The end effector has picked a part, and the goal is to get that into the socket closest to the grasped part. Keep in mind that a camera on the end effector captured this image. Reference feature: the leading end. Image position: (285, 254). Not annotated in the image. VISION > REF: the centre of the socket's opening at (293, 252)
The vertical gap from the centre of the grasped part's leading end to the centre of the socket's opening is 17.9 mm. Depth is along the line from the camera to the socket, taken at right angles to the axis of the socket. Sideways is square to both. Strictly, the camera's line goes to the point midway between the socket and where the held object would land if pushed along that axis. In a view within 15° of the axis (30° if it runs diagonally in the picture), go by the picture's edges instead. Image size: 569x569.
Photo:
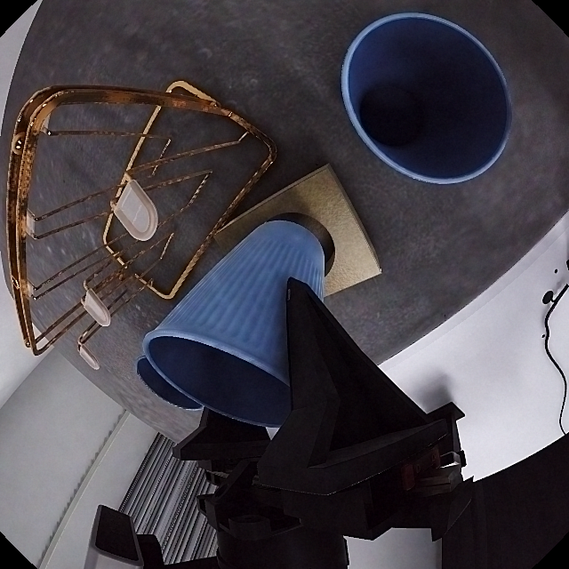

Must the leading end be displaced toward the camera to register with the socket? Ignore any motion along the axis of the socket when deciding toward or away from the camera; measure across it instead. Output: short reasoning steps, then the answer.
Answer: Leading end at (285, 254), socket at (293, 252)
Gap along the axis ≈ 17.9 mm
Pushed straight in, it lands at (289, 245)
Its miss has a component of 5.1 px toward the camera
Scale that way ≈ 1.16 px/mm
Offset = 5.1 / 1.16 = 4.4 mm
Answer: no
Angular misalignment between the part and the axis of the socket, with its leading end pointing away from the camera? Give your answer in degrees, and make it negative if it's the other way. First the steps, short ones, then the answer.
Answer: Leading end at (285, 254)
50 mm back along its center line: (262, 304)
If it were straight, that would be at (268, 292)
The difference has a component of 14.5 px away from the camera
At about 1.41 px/mm, that's 14.5 / 1.41 = 10.3 mm
Its tail end leans asin(10.3 / 50) = 12° that way, so its leading end points toward the camera
Answer: -12
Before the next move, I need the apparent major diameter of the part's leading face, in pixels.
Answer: 79 px
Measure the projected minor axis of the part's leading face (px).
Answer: 62 px
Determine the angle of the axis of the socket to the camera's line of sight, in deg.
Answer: 26°
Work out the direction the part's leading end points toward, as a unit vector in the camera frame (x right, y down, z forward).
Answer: [0.27, -0.65, 0.71]
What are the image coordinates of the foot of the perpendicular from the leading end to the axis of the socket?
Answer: (289, 262)
